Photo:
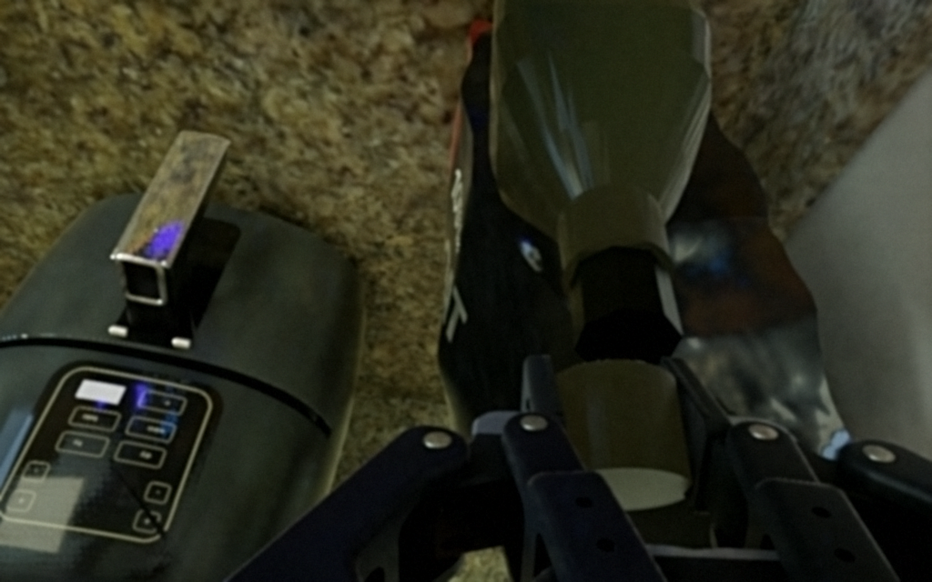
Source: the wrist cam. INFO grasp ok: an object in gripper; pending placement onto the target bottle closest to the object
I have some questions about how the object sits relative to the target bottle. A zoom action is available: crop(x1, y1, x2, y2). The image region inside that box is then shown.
crop(450, 250, 750, 550)
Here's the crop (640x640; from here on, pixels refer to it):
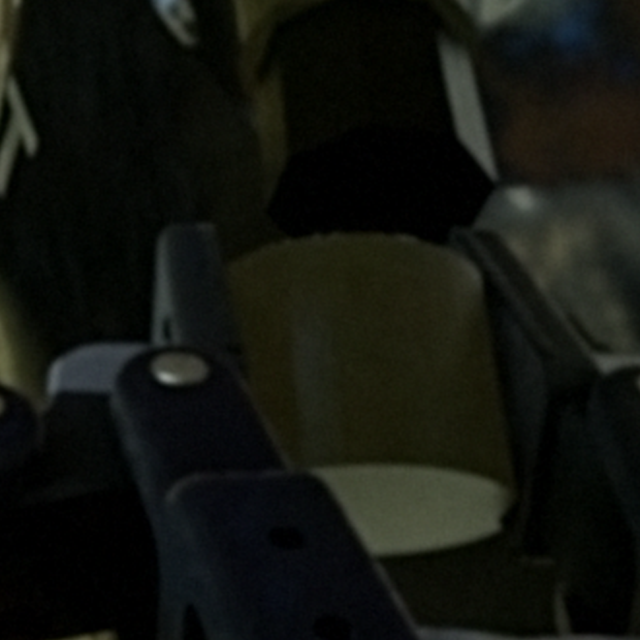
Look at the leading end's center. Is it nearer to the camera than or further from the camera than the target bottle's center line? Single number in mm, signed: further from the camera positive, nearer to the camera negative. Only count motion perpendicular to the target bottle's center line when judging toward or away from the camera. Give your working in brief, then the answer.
Leading end at [339, 294], target bottle at [379, 199]
Gap along the axis ≈ 9.3 mm
Pushed straight on, it lands at [331, 230]
Its miss has a component of 26.3 px further from the camera
Scale that way ≈ 5.09 px/mm
Offset = 26.3 / 5.09 = 5.2 mm
Final answer: 5.2
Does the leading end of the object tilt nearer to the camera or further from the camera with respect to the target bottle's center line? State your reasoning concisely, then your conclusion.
Leading end at [339, 294]
20 mm back along its center line: [356, 463]
If it were straight, that would be at [358, 451]
The difference has a component of 14.2 px further from the camera
At about 4.5 px/mm, that's 14.2 / 4.5 = 3.2 mm
Its tail end leans asin(3.2 / 20) = 9° that way, so its leading end points nearer to the camera
Final answer: Nearer
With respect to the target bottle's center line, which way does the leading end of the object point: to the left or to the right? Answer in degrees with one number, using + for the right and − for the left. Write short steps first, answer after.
Leading end at [339, 294]
20 mm back along its center line: [356, 463]
If it were straight, that would be at [358, 451]
The difference has a component of 3.8 px to the left
At about 9.51 px/mm, that's 3.8 / 9.51 = 0.4 mm
Its tail end leans asin(0.4 / 20) = 1° that way, so its leading end points to the right
Final answer: 1
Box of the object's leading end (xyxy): [201, 230, 481, 348]
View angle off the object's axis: 65°
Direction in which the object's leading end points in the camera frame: [0.04, -0.83, 0.56]
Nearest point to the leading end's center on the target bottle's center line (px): [389, 263]
